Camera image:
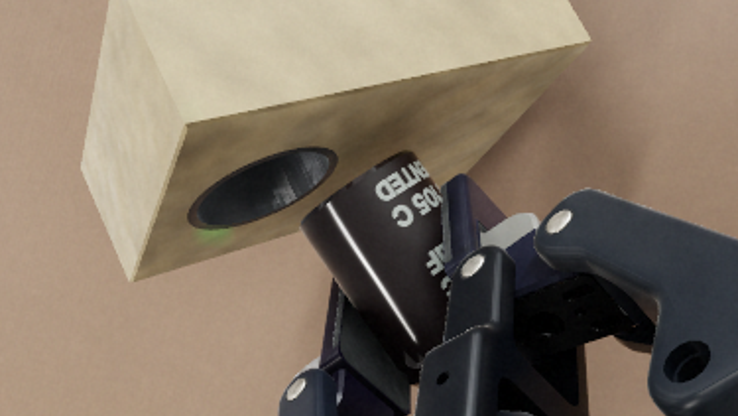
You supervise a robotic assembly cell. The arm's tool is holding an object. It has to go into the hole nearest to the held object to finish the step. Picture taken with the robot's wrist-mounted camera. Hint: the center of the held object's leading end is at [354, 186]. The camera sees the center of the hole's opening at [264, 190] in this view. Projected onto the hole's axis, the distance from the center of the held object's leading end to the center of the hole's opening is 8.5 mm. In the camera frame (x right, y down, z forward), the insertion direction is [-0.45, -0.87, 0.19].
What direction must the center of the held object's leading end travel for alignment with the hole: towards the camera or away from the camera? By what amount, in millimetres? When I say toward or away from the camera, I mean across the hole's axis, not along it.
away, 1.2 mm

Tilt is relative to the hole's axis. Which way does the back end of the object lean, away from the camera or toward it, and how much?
Away from the camera, 12 degrees.

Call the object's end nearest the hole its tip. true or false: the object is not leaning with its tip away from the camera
true

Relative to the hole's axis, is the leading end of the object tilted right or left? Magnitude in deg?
left, 9°
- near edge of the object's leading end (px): [356, 176]
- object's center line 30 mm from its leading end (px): [431, 299]
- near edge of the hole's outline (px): [249, 167]
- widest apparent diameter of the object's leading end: 137 px
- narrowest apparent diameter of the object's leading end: 13 px
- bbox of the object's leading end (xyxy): [297, 147, 410, 225]
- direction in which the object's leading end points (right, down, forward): [-0.57, -0.82, -0.03]
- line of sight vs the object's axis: 85°
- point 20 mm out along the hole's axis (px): [302, 269]
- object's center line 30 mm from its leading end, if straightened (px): [415, 307]
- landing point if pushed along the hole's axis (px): [338, 153]
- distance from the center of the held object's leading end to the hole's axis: 18.0 mm
